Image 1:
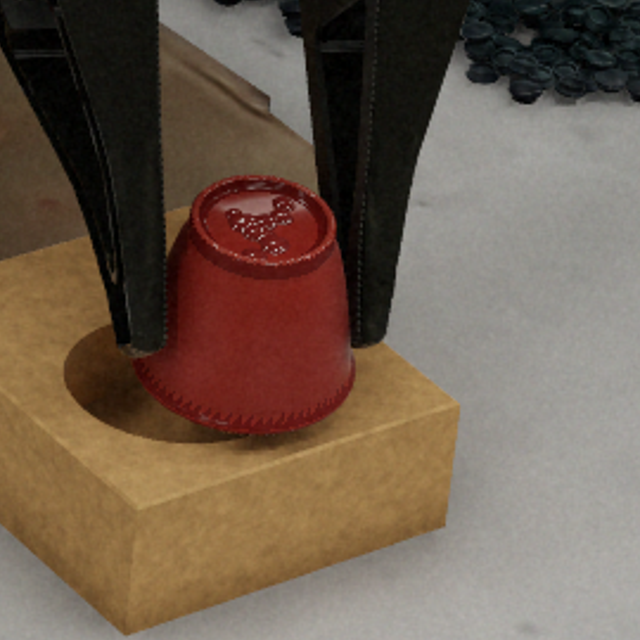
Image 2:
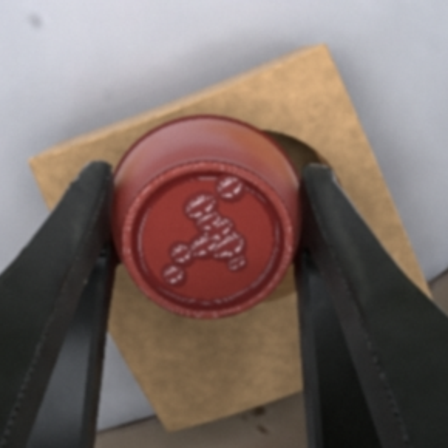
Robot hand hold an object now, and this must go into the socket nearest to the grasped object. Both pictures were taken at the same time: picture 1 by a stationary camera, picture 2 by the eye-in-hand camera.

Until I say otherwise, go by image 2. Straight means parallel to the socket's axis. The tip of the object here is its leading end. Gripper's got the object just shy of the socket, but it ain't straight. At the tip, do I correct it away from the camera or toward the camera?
Toward
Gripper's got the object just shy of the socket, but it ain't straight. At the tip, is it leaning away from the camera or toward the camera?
Away
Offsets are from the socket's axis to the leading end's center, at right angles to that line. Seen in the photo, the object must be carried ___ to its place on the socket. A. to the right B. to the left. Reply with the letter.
A
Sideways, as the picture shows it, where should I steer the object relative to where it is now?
Further right
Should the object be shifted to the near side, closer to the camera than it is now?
No
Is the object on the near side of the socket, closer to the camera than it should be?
Yes
